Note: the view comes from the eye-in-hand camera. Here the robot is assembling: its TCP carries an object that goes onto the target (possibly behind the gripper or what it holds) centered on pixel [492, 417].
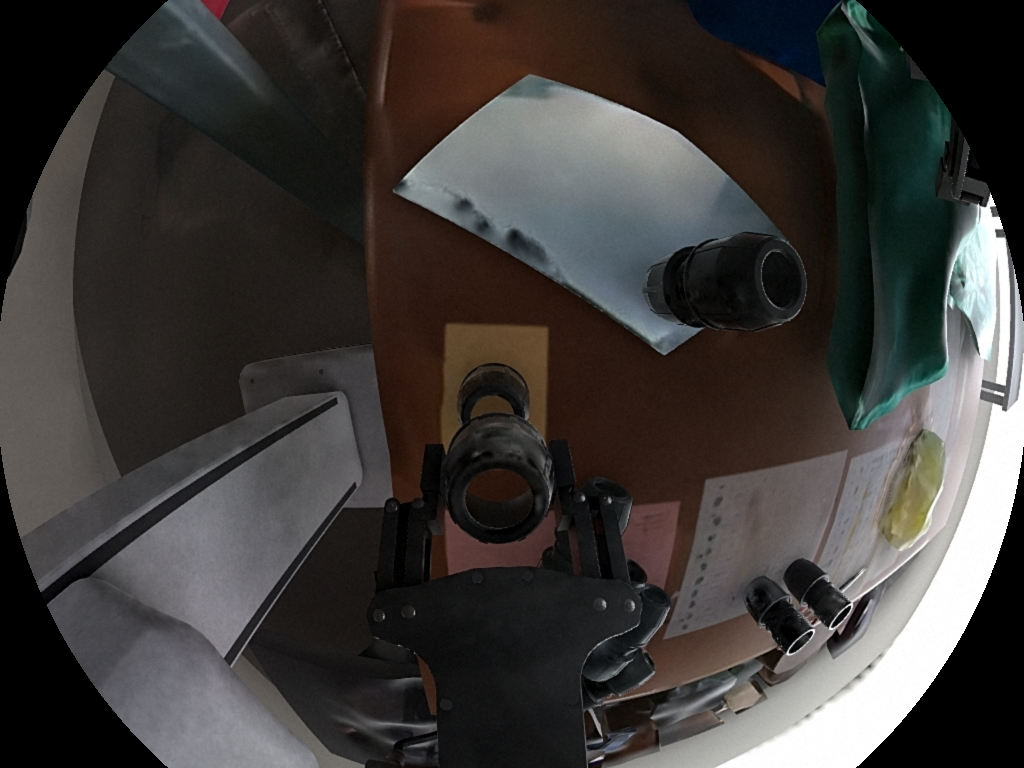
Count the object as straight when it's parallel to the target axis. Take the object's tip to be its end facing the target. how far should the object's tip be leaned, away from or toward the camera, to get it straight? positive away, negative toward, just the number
-6°
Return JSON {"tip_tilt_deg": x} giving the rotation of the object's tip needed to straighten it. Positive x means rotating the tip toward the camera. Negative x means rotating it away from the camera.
{"tip_tilt_deg": 6}
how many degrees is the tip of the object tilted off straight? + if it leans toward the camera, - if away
-6°
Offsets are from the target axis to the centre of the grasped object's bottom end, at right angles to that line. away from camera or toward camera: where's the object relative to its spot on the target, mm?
away from camera, 11.9 mm
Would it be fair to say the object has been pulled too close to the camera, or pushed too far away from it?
pushed
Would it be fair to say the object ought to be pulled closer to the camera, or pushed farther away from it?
pulled
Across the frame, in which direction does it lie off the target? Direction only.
right
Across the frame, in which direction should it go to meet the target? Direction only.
left
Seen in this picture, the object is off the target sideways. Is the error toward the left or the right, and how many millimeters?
Toward the right, 3.1 mm
